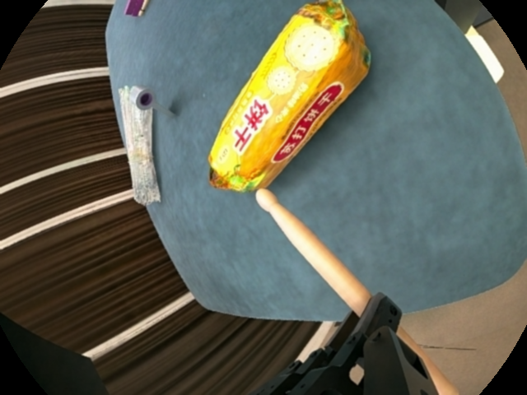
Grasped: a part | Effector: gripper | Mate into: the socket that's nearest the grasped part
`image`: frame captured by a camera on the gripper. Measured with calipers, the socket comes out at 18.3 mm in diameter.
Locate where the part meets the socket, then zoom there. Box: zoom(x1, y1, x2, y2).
zoom(100, 40, 310, 250)
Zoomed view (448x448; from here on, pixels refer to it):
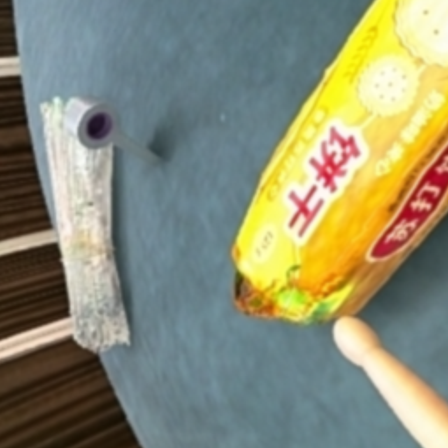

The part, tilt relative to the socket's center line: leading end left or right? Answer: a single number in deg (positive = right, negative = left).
11

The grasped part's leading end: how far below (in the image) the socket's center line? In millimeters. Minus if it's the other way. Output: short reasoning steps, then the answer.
Leading end at [339, 321], socket at [99, 126]
Gap along the axis ≈ 236.4 mm
Pushed straight in, it lands at [98, 134]
Its miss has a component of 6.2 px down in the image
Scale that way ≈ 1.22 px/mm
Offset = 6.2 / 1.22 = 5.1 mm
Final answer: 5.1

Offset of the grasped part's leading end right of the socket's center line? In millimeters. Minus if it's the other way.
-2.8

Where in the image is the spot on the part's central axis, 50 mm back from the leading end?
[430, 419]

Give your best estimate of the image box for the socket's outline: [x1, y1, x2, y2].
[87, 114, 110, 138]

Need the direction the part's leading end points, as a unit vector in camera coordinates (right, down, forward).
[-0.59, -0.64, 0.49]

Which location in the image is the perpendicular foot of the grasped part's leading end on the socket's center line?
[344, 309]
